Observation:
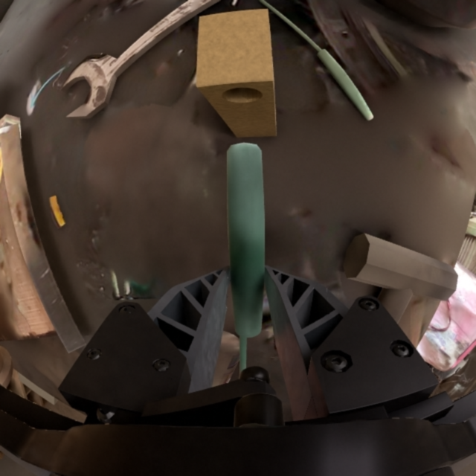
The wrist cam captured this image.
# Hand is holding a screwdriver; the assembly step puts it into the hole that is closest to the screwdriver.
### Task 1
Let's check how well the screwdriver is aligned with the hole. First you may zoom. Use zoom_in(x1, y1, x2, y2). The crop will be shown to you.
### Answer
zoom_in(160, 40, 400, 280)
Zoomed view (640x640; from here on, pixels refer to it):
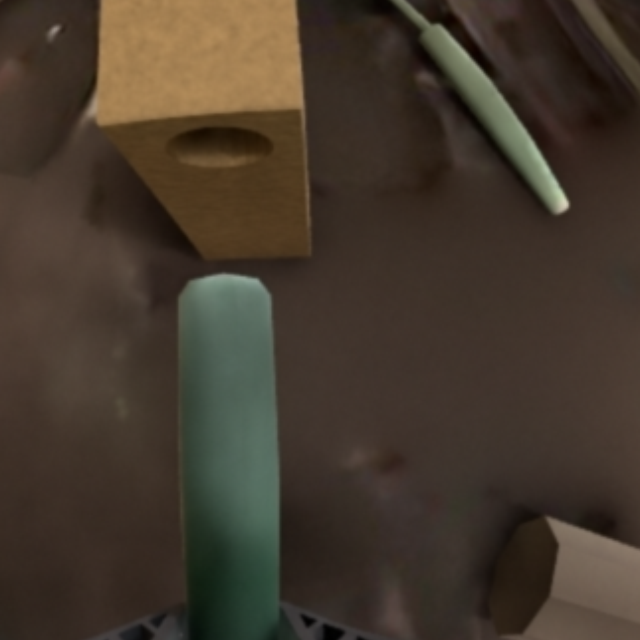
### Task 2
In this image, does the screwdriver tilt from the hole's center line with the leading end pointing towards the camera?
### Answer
Yes
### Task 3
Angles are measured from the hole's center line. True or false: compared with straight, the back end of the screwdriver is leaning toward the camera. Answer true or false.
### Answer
false
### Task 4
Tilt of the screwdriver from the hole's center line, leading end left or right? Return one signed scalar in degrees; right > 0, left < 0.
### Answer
-1
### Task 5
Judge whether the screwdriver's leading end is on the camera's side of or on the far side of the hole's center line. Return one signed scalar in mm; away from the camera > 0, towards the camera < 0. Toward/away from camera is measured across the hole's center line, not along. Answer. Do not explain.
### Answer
0.8
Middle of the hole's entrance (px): (219, 148)
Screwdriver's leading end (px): (223, 273)
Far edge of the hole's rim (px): (219, 167)
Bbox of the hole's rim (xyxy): [164, 126, 273, 167]
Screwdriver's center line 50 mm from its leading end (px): (230, 580)
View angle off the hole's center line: 67°
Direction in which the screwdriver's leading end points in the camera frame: [-0.03, -0.94, -0.33]
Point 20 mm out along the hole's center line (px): (221, 268)
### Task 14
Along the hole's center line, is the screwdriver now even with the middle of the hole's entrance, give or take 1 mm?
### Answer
No
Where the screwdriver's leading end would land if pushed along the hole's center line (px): (221, 150)
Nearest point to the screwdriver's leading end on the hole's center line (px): (221, 272)
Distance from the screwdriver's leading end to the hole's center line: 0.9 mm
